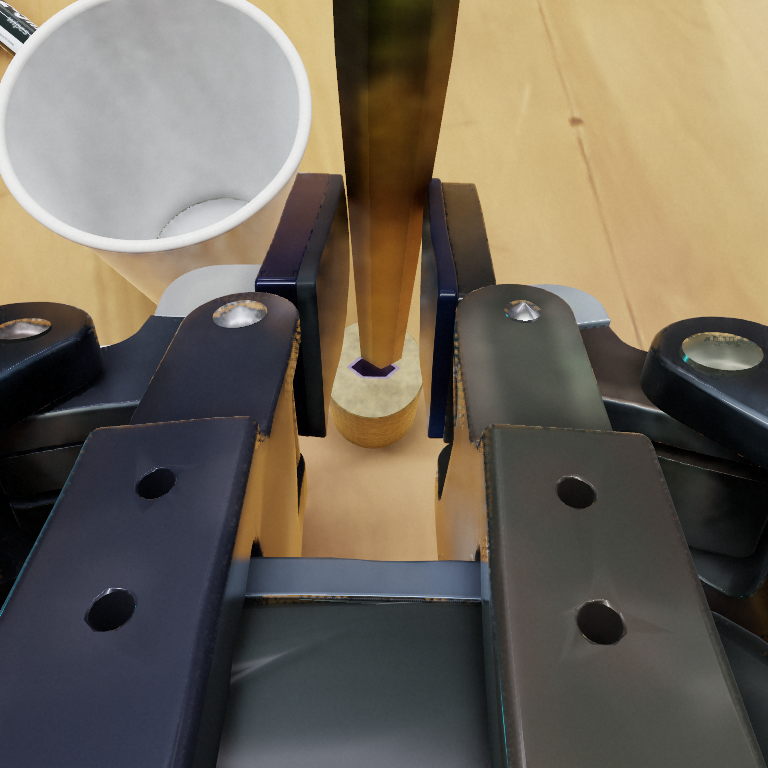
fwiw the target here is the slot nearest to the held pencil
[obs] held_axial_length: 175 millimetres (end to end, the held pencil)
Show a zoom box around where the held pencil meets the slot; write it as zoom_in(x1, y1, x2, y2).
zoom_in(320, 300, 450, 430)
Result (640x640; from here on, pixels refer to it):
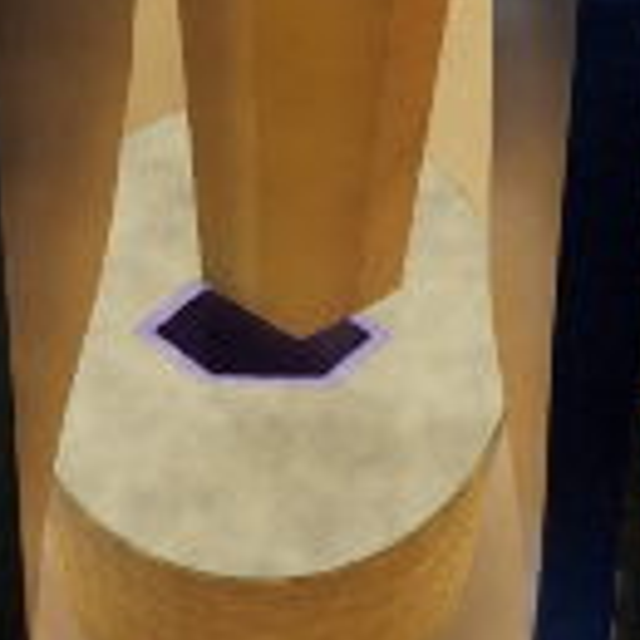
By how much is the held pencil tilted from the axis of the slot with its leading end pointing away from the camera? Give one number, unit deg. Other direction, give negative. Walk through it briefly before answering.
Leading end at (299, 336)
50 mm back along its center line: (307, 142)
If it were straight, that would be at (311, 52)
The difference has a component of 88.3 px nearer to the camera
At about 17.99 px/mm, that's 88.3 / 17.99 = 4.9 mm
Its top leans asin(4.9 / 50) = 6° that way, so its leading end points further from the camera
Final answer: 6
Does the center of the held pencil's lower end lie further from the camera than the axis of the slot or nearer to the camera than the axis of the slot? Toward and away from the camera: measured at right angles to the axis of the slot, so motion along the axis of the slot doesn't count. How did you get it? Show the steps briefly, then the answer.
Leading end at (299, 336), slot at (263, 334)
Gap along the axis ≈ 10.1 mm
Pushed straight in, it lands at (297, 380)
Its miss has a component of 45.2 px nearer to the camera
Scale that way ≈ 13.97 px/mm
Offset = 45.2 / 13.97 = 3.2 mm
Final answer: nearer
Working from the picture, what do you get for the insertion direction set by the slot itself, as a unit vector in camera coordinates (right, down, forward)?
[-0.02, 0.28, 0.96]
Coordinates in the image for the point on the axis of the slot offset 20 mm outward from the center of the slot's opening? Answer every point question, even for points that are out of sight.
(263, 240)
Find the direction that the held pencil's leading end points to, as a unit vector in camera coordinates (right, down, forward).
[-0.01, 0.18, 0.98]
